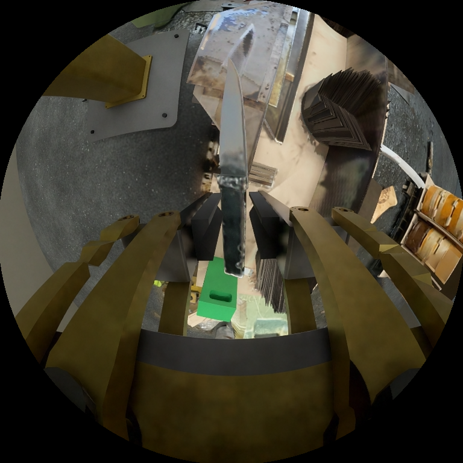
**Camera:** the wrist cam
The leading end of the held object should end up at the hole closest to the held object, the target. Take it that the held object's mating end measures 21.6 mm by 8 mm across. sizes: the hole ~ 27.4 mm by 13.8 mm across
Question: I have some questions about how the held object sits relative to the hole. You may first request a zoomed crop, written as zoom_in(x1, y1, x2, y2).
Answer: zoom_in(180, 200, 300, 320)
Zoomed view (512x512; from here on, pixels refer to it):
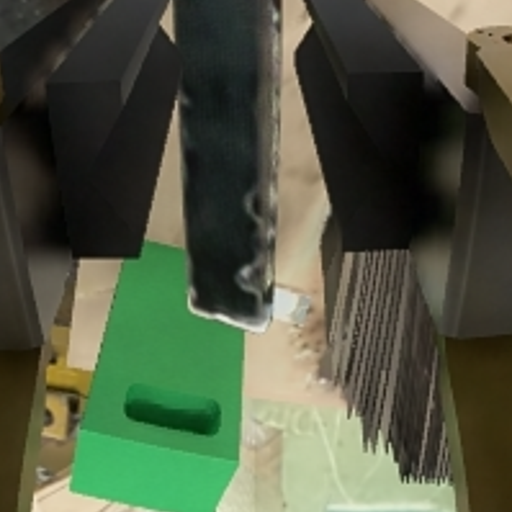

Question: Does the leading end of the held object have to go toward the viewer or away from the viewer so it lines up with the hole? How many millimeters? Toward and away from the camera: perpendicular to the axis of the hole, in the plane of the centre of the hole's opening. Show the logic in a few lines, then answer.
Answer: Leading end at (230, 318), hole at (173, 409)
Gap along the axis ≈ 36.4 mm
Pushed straight in, it lands at (198, 404)
Its miss has a component of 13.4 px away from the viewer
Scale that way ≈ 2.7 px/mm
Offset = 13.4 / 2.7 = 5.0 mm
Answer: toward, 5.0 mm

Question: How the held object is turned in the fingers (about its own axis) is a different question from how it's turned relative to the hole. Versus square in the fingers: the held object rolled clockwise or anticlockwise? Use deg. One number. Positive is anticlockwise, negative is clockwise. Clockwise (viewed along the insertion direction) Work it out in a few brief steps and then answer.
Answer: Across its leading end, its midline runs from (193, 306) to (269, 330)
Square in the fingers, that would run from (188, 318) to (272, 318)
So it's rolled about 26° clockwise
Answer: -26

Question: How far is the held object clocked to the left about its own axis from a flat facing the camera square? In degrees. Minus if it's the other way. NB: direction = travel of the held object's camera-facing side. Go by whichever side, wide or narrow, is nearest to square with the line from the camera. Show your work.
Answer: Across its leading end, its midline runs from (193, 306) to (269, 330)
Square to the camera, that would run from (188, 319) to (272, 317)
So it's rolled about 27° to the left
Answer: 27

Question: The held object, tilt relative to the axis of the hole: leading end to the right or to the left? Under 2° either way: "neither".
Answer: right

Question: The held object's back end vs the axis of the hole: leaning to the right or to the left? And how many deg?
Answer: left, 15°

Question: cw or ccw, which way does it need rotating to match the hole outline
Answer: ccw

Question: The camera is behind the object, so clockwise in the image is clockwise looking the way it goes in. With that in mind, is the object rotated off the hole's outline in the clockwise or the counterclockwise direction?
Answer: It's rotated off in the clockwise direction.
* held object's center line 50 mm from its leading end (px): (227, 143)
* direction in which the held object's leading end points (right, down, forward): [0.02, 0.88, 0.47]
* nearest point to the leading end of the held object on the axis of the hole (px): (202, 323)
